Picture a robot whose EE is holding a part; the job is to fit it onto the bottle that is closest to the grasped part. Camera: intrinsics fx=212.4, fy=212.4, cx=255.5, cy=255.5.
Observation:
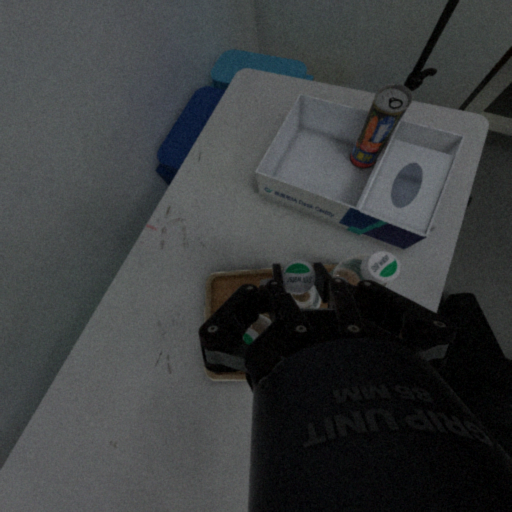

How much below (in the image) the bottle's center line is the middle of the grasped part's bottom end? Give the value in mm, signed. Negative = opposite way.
-12.1
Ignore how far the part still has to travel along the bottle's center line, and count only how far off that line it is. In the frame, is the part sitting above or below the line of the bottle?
Above
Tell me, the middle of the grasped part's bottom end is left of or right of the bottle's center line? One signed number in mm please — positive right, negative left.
-5.6
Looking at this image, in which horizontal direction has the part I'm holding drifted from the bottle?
To the left.
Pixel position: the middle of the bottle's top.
[302, 291]
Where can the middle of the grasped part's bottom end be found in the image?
[296, 277]
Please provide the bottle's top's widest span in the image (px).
26
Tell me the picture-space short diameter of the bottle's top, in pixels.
25
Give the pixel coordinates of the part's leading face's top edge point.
[295, 261]
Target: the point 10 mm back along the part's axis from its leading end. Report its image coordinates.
[297, 276]
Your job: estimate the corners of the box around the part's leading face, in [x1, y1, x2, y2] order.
[279, 261, 313, 294]
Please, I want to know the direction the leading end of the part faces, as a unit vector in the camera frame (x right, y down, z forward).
[0.06, 0.23, 0.97]
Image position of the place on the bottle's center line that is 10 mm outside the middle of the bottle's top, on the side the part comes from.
[302, 290]
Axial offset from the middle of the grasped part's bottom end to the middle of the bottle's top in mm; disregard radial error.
Unclear when looking along the axis: about 0 to 21 mm. A side view would settle it.
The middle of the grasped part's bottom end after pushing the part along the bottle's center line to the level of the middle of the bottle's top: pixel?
[295, 279]
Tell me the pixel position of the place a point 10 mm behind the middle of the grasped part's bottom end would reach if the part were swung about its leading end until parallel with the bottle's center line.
[297, 276]
